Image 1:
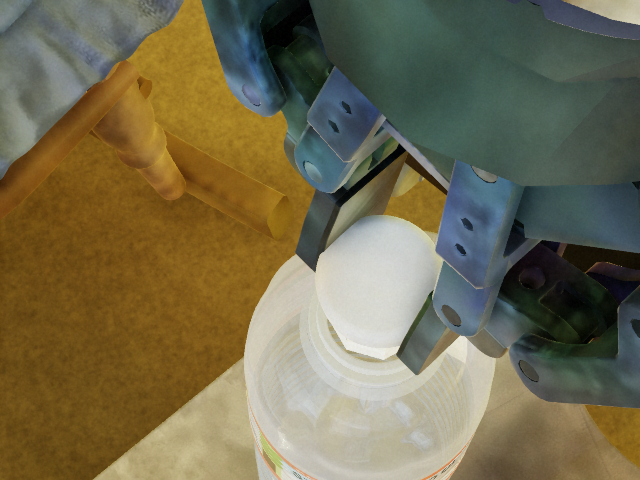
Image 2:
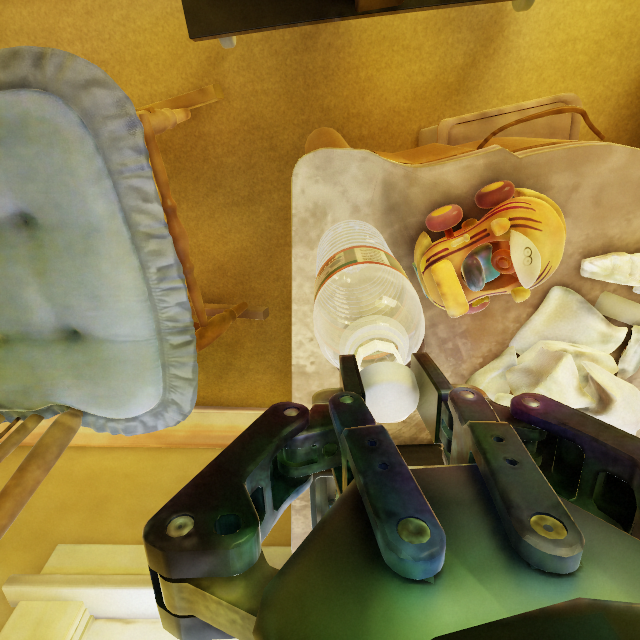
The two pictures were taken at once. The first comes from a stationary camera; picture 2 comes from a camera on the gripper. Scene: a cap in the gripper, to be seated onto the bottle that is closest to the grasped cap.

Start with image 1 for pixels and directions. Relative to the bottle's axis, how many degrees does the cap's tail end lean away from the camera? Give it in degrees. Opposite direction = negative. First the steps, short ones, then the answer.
If it were straight, the cap would be seen about 18° from end-on
It's seen about 10° from end-on
Its tail end leans 18 - 10 = 8° towards the camera, so its leading end points away from the camera
Final answer: -8
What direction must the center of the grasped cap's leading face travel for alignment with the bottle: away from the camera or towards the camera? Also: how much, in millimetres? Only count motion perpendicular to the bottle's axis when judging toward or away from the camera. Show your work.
Image 1: leading end at [382, 284], bottle at [378, 302]
Image 2: leading end at [383, 384], bottle at [379, 368]
Let g be the gap along the axis, d the offset away from image 1's camera, and s the offset to the right in image 1
s ≈ 0.1 mm
In image 1 it looks 4.0 mm out along the axis: 0.3 g + 0.96 d = 4.0
In image 2 it looks 7.2 mm out along the axis: 0.57 g - 0.76 d - 0.31 s = 7.2
Solving: g = 12.9 mm, d = 0.1 mm
Final answer: 0.1 mm towards
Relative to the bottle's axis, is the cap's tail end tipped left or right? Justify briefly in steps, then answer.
Leading end at [382, 284]
10 mm back along its center line: [379, 277]
If it were straight, that would be at [384, 270]
The difference has a component of 4.3 px left
At about 4.69 px/mm, that's 4.3 / 4.69 = 0.9 mm
Its tail end leans asin(0.9 / 10) = 5° that way, so its leading end points right
Final answer: Left
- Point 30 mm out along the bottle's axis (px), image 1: [386, 260]
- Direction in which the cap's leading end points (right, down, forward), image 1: [0.10, 0.19, 0.98]
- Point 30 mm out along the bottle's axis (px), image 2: [389, 410]
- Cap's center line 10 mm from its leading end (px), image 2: [387, 402]
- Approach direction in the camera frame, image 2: [0.00, -0.44, 0.90]
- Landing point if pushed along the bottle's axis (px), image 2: [379, 368]
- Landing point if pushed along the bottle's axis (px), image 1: [379, 302]
